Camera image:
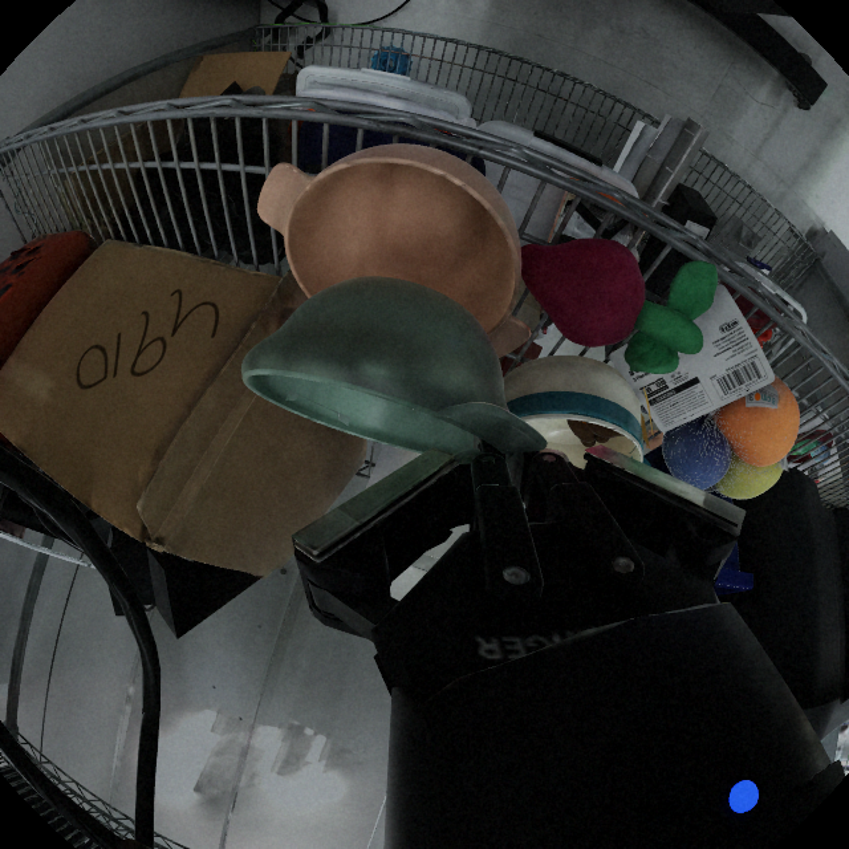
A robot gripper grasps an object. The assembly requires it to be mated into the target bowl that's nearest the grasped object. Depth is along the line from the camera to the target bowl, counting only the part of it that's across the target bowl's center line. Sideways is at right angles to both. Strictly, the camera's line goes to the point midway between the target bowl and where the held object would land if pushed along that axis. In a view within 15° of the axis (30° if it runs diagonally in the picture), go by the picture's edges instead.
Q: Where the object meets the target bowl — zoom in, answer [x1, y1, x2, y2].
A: [160, 0, 670, 510]
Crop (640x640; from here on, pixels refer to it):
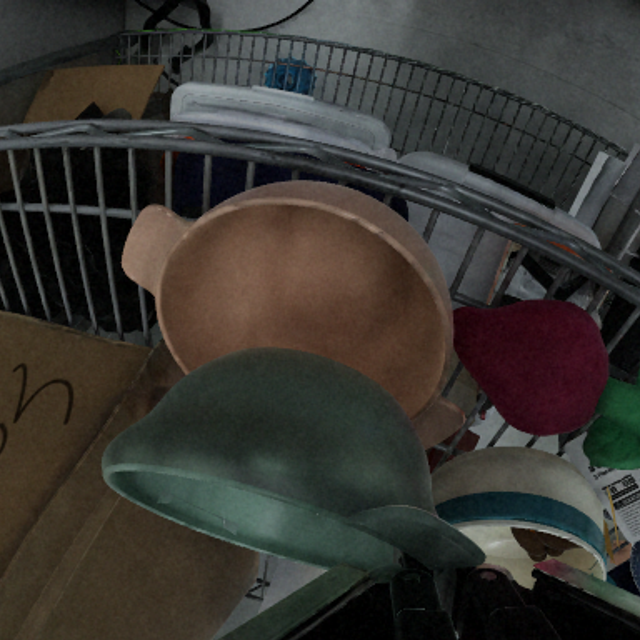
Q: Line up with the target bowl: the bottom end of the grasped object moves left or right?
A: Left
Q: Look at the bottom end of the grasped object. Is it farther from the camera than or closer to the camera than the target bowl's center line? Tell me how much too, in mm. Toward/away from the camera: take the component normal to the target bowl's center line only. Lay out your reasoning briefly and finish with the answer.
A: Leading end at x=308, y=405, target bowl at x=293, y=342
Gap along the axis ≈ 20.1 mm
Pushed straight in, it lands at x=322, y=371
Its miss has a component of 14.8 px farther from the camera
Scale that way ≈ 1.85 px/mm
Offset = 14.8 / 1.85 = 8.0 mm
Final answer: 8.0 mm farther
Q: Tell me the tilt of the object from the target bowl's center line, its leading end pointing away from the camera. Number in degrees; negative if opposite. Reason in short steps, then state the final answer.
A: If it were straight, the object would be seen about 48° from end-on
It's seen about 66° from end-on
Its tail end leans 66 - 48 = 18° farther from the camera, so its leading end points closer to the camera
Final answer: -18
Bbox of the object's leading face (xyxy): [210, 344, 411, 451]
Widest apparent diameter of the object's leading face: 209 px
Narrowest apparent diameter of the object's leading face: 89 px
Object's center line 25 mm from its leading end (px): x=288, y=466
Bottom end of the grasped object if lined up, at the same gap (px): x=276, y=375
